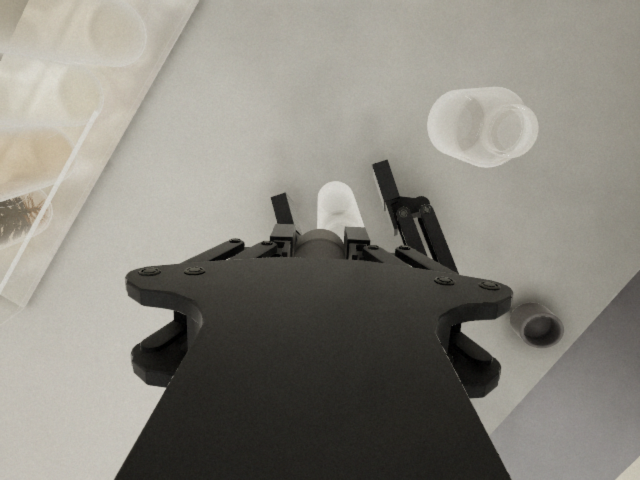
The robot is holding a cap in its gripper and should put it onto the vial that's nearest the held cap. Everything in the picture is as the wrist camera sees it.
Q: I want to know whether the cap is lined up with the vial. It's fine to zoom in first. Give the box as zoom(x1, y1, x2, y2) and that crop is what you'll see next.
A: zoom(240, 180, 380, 320)
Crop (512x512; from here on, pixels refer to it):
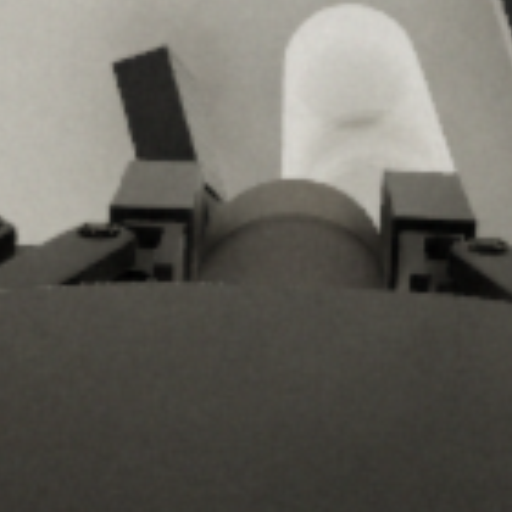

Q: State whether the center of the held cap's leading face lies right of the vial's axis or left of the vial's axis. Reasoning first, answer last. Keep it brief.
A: Leading end at [291, 264], vial at [375, 229]
Gap along the axis ≈ 2.6 mm
Pushed straight on, it lands at [291, 256]
Its miss has a component of 85.8 px left
Scale that way ≈ 9.19 px/mm
Offset = 85.8 / 9.19 = 9.3 mm
Answer: Left

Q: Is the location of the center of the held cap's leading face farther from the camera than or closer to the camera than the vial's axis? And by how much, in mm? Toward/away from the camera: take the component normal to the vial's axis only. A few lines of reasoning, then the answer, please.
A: Leading end at [291, 264], vial at [375, 229]
Gap along the axis ≈ 2.6 mm
Pushed straight on, it lands at [291, 256]
Its miss has a component of 21.4 px farther from the camera
Scale that way ≈ 8.72 px/mm
Offset = 21.4 / 8.72 = 2.5 mm
Answer: Farther, 2.5 mm
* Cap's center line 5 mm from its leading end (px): [291, 282]
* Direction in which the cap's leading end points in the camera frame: [0.00, -0.36, 0.93]
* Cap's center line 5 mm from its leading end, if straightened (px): [291, 279]
